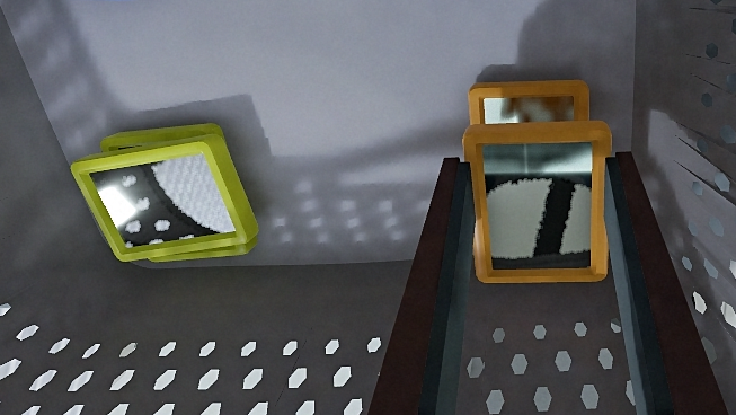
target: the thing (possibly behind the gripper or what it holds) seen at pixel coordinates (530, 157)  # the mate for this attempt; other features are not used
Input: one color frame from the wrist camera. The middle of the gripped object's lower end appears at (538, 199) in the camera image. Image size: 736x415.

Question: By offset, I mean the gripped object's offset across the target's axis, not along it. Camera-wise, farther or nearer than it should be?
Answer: Farther
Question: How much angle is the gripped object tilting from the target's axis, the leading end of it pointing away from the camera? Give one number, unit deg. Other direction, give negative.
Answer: -3.6
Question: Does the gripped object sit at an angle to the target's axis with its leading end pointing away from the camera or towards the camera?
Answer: towards
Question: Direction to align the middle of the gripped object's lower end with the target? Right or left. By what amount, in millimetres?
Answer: left, 2.1 mm
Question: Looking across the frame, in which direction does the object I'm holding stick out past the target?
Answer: To the right.
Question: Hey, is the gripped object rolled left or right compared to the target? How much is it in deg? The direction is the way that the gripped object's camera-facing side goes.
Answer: left, 0.4 deg
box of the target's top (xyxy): [466, 83, 590, 224]
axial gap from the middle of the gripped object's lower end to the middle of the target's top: 20.8 mm
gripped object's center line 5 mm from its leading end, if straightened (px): (539, 207)
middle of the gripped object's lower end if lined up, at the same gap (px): (531, 184)
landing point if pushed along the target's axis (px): (537, 170)
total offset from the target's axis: 5.5 mm
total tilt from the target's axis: 3.7 deg
